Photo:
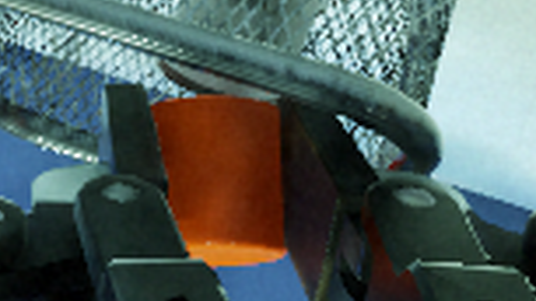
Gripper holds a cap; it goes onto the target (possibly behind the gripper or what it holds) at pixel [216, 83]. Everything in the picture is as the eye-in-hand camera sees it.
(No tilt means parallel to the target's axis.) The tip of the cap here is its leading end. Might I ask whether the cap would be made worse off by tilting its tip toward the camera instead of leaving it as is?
No
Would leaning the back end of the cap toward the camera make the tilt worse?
Yes
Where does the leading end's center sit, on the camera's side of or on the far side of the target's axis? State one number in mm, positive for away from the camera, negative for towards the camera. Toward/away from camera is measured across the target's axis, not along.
2.1
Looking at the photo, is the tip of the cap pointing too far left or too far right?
It's pointing too far left.
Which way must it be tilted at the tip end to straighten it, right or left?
right
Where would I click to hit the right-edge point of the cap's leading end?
(281, 117)
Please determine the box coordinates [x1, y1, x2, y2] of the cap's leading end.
[127, 95, 281, 138]
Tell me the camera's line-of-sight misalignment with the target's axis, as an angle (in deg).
73°
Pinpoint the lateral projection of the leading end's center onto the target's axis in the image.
(203, 115)
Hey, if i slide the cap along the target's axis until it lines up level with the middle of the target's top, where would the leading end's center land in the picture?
(215, 87)
